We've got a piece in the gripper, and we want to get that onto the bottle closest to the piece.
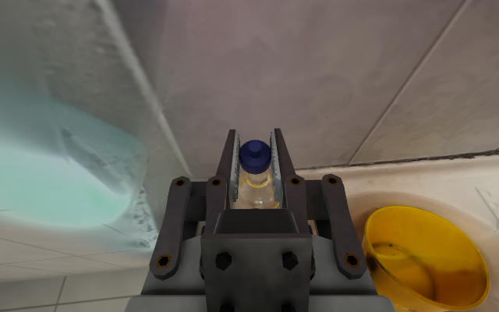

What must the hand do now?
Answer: Swing the piece's upper end 6 deg away from the camera, pivoting on its lower end. Move the piece 2.3 mm right and 3.1 mm away from the camera. Then guide it straight on.
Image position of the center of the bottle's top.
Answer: (257, 172)
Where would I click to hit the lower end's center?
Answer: (255, 159)
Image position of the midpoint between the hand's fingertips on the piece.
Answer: (255, 143)
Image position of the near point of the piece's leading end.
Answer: (255, 174)
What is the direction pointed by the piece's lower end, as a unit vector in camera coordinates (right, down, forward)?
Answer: [0.04, 0.45, 0.89]
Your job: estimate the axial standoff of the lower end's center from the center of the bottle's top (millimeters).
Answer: 25.9
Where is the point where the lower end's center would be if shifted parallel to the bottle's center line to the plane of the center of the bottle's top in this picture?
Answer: (255, 175)
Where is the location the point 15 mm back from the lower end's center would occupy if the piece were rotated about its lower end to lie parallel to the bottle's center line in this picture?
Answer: (255, 149)
